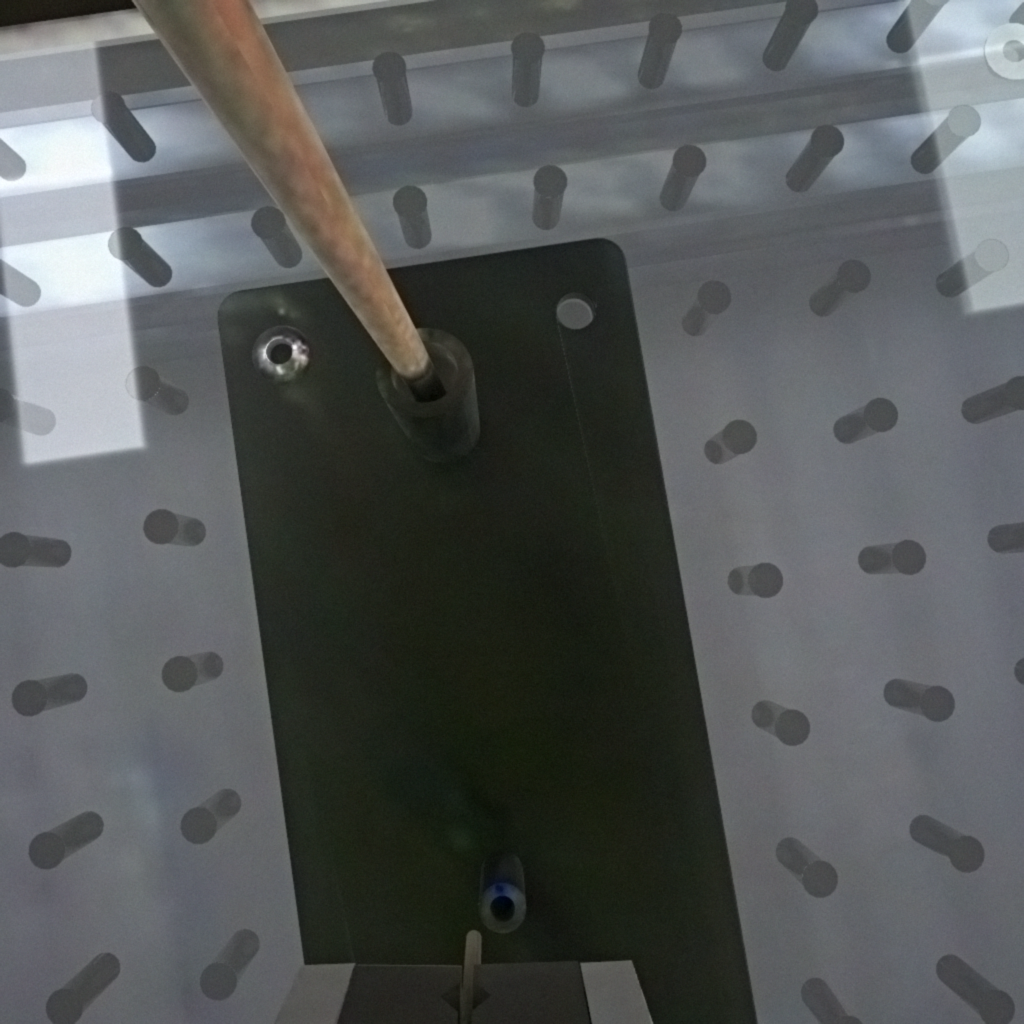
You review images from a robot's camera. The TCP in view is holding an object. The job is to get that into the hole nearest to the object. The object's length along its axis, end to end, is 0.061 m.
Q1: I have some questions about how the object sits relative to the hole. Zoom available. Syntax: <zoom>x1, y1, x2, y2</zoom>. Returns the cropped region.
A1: <zoom>370, 844, 550, 1024</zoom>
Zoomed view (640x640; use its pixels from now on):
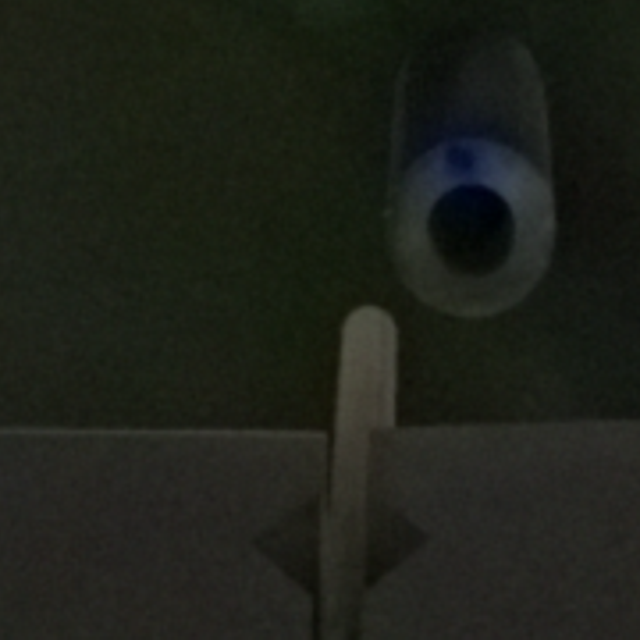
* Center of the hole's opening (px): (471, 231)
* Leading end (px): (369, 332)
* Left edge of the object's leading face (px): (342, 331)
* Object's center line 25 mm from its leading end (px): (354, 621)
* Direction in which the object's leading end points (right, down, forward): [-0.03, 0.14, 0.99]
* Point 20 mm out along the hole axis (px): (473, 443)
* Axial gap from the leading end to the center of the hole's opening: 10 mm
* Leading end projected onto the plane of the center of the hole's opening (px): (376, 231)

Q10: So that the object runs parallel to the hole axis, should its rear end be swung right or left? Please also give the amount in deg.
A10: Left, 0.5 degrees

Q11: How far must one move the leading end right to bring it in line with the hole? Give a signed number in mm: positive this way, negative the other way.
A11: 4

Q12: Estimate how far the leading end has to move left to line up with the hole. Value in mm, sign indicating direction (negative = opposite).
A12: -4

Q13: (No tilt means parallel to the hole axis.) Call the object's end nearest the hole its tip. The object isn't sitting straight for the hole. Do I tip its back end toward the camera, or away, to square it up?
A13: Away

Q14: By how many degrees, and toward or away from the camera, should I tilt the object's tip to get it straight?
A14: 3.0 degrees, toward the camera.
